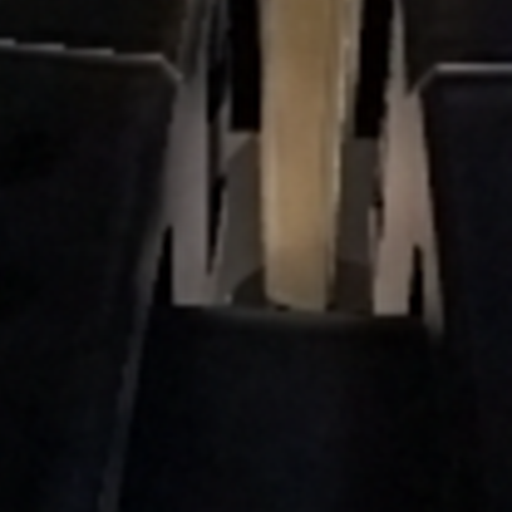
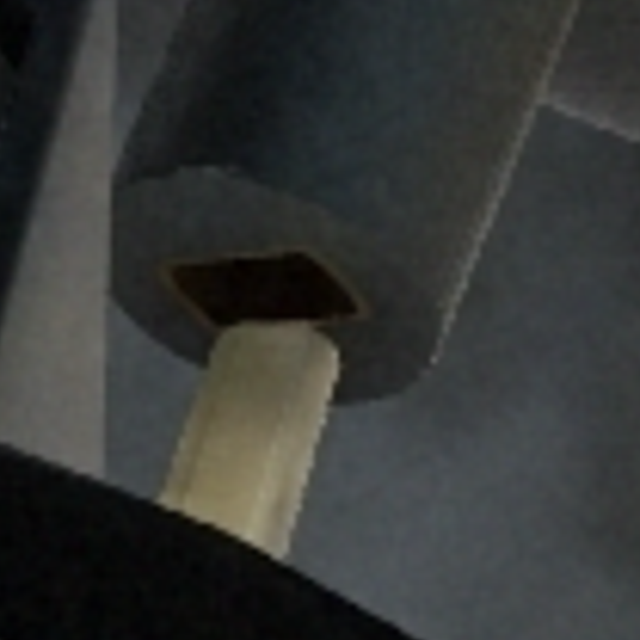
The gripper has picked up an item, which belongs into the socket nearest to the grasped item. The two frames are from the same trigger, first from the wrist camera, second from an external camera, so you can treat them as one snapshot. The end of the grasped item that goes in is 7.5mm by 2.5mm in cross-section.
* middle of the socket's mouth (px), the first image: (322, 326)
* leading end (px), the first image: (297, 301)
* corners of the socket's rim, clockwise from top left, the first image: (272, 301), (374, 311), (372, 352), (269, 341)
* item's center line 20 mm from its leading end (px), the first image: (302, 159)
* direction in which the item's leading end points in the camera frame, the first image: [0.00, 0.83, 0.56]
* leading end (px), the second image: (284, 335)
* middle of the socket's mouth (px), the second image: (263, 290)
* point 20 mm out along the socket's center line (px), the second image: (146, 571)
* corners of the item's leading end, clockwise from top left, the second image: (221, 318), (336, 323), (348, 351), (232, 346)
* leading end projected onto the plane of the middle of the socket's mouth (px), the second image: (305, 285)
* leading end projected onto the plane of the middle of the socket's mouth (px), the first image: (293, 324)
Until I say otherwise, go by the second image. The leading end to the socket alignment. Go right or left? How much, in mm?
2 mm left
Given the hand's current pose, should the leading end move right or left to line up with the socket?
left
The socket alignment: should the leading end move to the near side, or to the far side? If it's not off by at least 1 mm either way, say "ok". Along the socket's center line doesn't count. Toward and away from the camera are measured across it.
far side
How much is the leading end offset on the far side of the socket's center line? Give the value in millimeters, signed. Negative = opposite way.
-2
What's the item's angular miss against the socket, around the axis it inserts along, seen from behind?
16 degrees clockwise
